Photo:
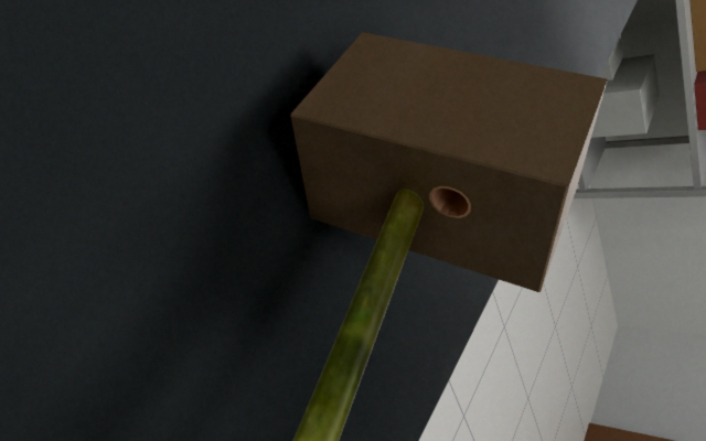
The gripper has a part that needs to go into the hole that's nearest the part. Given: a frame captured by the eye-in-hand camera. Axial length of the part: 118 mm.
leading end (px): (410, 199)
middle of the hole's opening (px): (449, 202)
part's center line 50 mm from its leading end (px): (330, 381)
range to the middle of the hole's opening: 13.6 cm
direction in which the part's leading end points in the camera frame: [0.36, -0.69, 0.63]
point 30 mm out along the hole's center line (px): (397, 302)

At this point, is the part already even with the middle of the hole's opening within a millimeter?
yes
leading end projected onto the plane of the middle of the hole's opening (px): (411, 197)
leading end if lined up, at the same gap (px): (449, 203)
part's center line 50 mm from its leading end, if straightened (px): (307, 375)

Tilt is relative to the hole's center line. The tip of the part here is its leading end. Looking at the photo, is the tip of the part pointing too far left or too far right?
It's pointing too far left.

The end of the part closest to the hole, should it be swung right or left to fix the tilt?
It should be swung right.

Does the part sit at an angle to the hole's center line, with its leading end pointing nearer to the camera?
no

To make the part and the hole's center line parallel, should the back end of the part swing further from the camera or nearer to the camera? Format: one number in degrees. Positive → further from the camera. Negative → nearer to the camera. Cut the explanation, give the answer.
3

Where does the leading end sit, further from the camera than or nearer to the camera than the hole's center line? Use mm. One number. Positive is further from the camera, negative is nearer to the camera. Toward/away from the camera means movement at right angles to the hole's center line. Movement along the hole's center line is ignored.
5.0
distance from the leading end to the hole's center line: 9.6 mm
